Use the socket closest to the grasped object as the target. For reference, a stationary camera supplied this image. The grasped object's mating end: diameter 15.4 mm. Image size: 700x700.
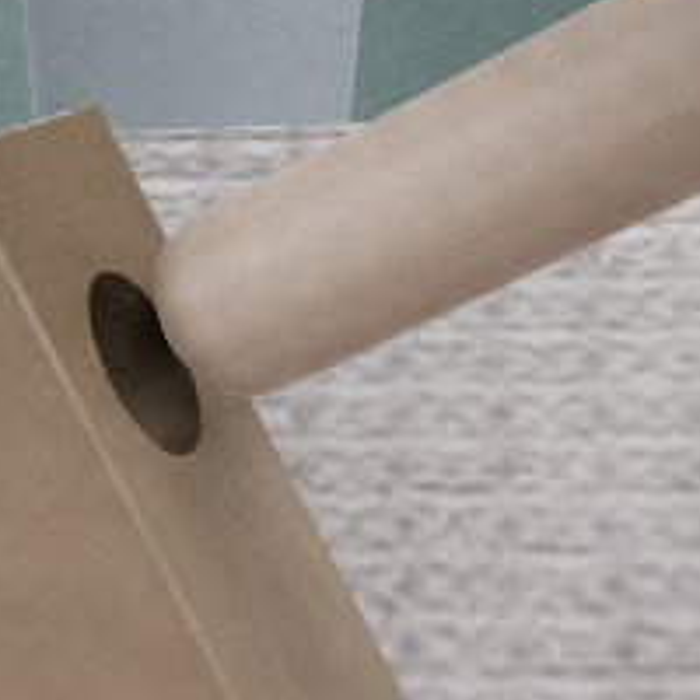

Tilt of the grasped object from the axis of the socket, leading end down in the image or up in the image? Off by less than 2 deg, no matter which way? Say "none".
none
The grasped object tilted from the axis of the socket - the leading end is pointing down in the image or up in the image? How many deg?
1 deg down
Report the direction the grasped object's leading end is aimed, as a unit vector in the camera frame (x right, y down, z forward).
[-0.81, 0.41, 0.43]
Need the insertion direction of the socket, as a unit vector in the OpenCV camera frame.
[-0.82, 0.41, 0.41]
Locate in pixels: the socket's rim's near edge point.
(109, 381)
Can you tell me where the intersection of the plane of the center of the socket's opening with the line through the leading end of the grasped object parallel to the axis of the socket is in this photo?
(132, 354)
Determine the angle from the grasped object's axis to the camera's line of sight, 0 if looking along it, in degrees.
68
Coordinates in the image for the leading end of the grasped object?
(183, 330)
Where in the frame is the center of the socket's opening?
(146, 362)
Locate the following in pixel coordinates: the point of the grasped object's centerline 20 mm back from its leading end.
(405, 219)
